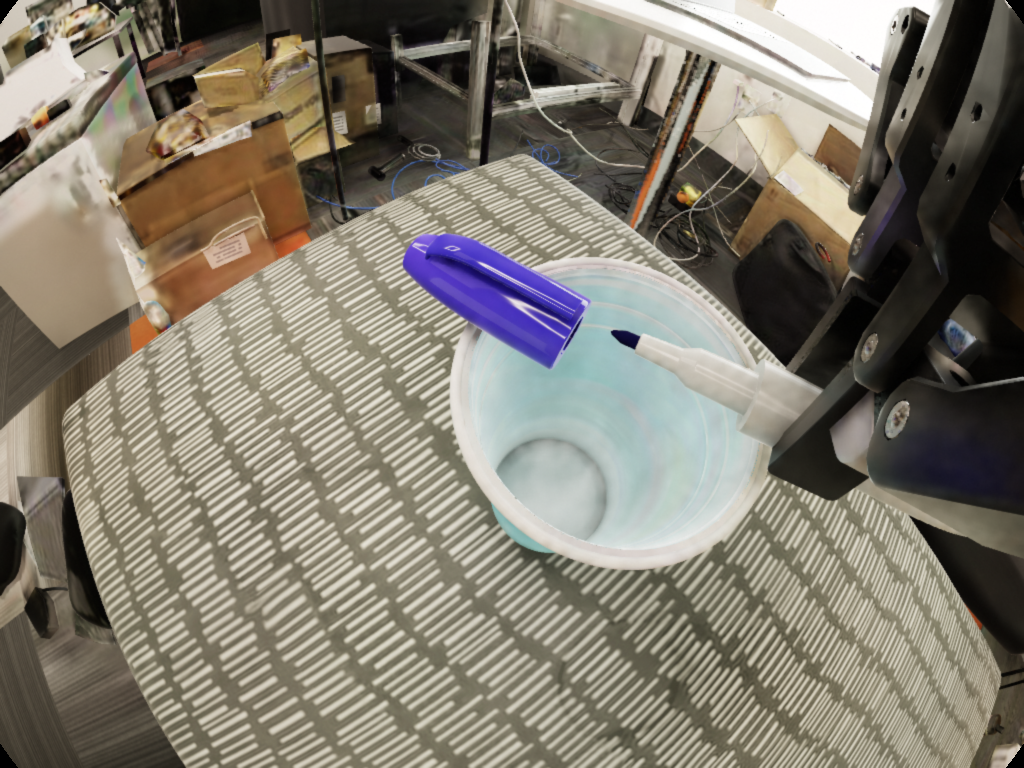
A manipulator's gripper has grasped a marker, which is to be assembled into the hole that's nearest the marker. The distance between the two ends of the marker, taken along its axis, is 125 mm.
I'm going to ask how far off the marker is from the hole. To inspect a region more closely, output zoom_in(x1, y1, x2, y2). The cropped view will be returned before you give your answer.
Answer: zoom_in(540, 230, 720, 410)
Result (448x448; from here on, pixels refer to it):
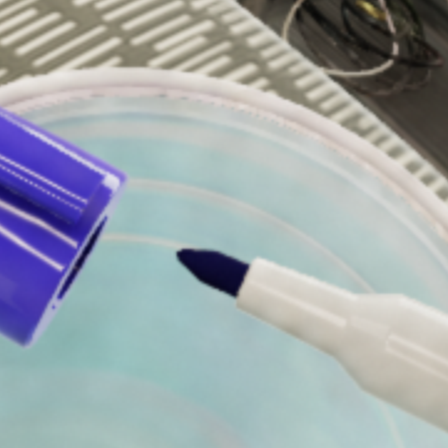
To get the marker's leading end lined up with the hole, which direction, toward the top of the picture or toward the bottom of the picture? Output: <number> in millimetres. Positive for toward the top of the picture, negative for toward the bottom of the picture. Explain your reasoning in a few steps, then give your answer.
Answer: Leading end at (176,252), hole at (79,260)
Gap along the axis ≈ 8.3 mm
Pushed straight in, it lands at (103,212)
Its miss has a component of 53.6 px toward the top of the picture
Scale that way ≈ 9.76 px/mm
Offset = 53.6 / 9.76 = 5.5 mm
Answer: -5.5
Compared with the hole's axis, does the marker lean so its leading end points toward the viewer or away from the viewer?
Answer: away
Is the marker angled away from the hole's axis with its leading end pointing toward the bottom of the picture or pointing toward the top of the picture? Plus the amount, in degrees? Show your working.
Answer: Leading end at (176,252)
20 mm back along its center line: (359,331)
If it were straight, that would be at (346,351)
The difference has a component of 23.0 px toward the top of the picture
At about 10.0 px/mm, that's 23.0 / 10.0 = 2.3 mm
Its tail end leans asin(2.3 / 20) = 7° that way, so its leading end points toward the bottom of the picture
Answer: down, 7°
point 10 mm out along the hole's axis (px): (164,307)
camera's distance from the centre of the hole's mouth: 11.1 cm
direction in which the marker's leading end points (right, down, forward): [-0.87, -0.40, 0.29]
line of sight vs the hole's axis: 85°
